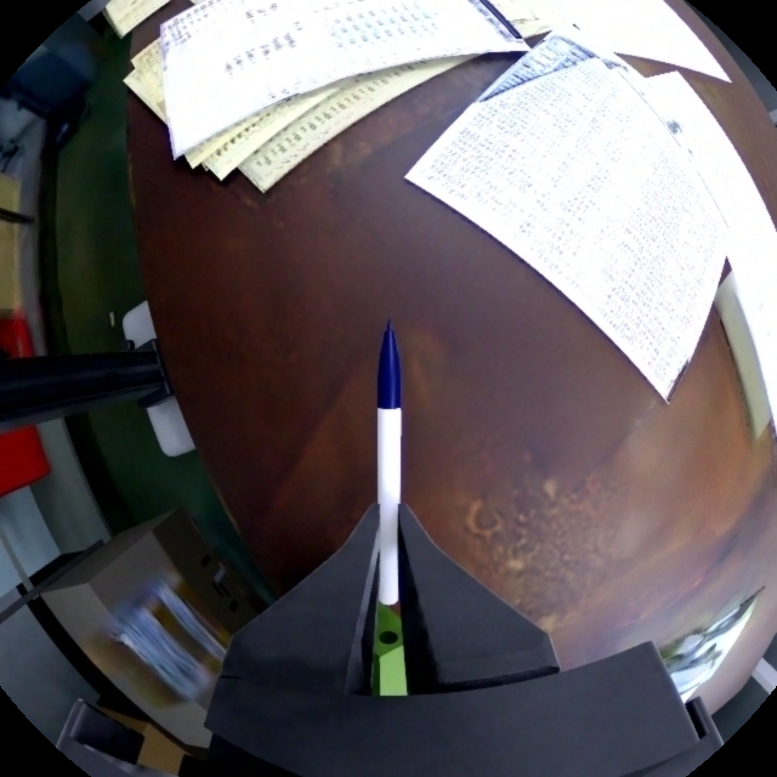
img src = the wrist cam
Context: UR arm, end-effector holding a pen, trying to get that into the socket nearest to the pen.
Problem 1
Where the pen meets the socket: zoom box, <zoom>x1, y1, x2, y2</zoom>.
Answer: <zoom>320, 500, 490, 670</zoom>
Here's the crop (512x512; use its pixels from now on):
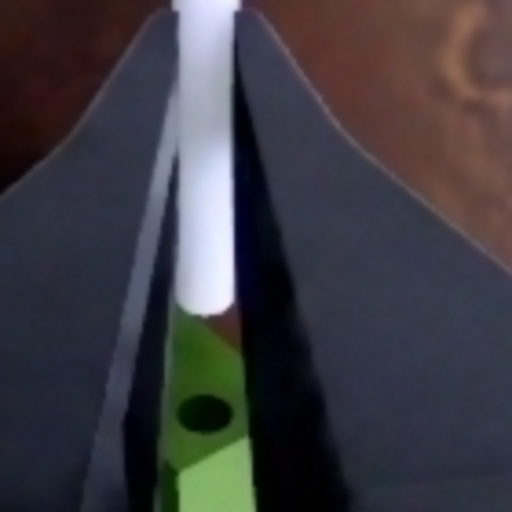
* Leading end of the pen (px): (205, 297)
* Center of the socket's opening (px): (204, 413)
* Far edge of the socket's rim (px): (204, 394)
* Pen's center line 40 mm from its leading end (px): (205, 49)
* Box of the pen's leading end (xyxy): [176, 279, 233, 315]
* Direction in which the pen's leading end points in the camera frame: [0.00, 0.99, 0.13]
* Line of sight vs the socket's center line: 41°
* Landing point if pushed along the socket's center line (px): (203, 421)

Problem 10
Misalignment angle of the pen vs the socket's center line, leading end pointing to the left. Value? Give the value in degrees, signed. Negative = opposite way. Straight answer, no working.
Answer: 0

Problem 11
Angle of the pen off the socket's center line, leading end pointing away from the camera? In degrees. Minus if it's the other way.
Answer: 1

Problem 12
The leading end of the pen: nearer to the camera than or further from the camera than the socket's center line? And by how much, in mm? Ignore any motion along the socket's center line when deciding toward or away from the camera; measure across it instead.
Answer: Nearer, 1.6 mm
